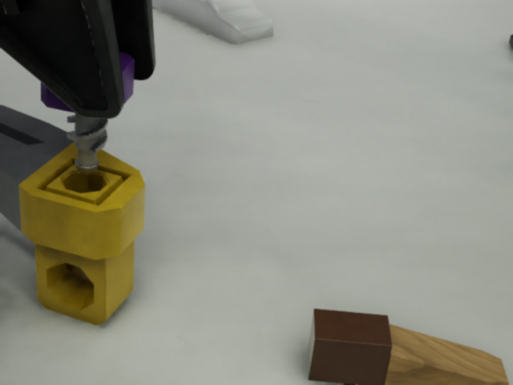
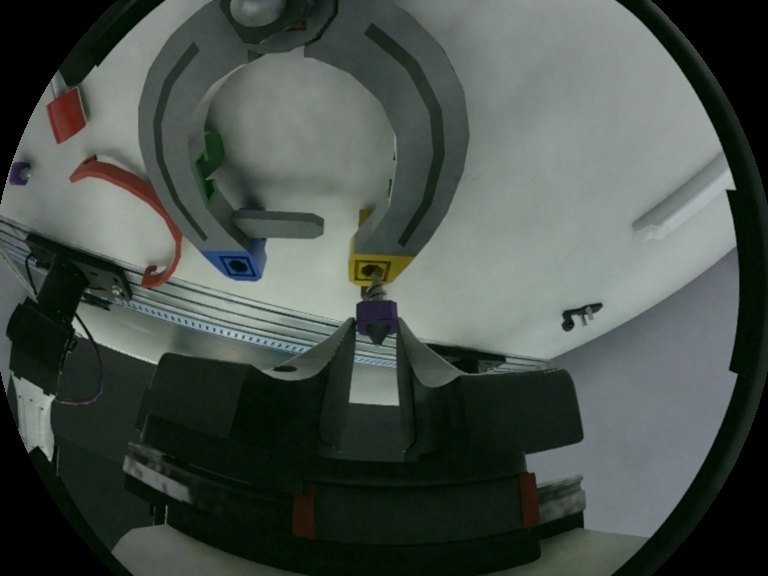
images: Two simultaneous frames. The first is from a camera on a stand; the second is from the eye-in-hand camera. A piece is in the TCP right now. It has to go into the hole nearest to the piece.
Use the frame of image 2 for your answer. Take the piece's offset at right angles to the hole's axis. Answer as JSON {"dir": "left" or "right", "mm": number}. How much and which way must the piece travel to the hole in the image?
{"dir": "left", "mm": 2.7}
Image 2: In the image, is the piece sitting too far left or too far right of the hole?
Right
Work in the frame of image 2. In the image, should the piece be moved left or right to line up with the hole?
Left
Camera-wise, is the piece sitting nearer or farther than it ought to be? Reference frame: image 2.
nearer
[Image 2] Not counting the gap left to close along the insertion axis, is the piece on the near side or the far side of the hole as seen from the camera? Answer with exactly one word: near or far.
near
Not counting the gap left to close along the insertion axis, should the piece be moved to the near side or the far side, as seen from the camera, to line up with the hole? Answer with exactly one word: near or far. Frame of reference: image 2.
far
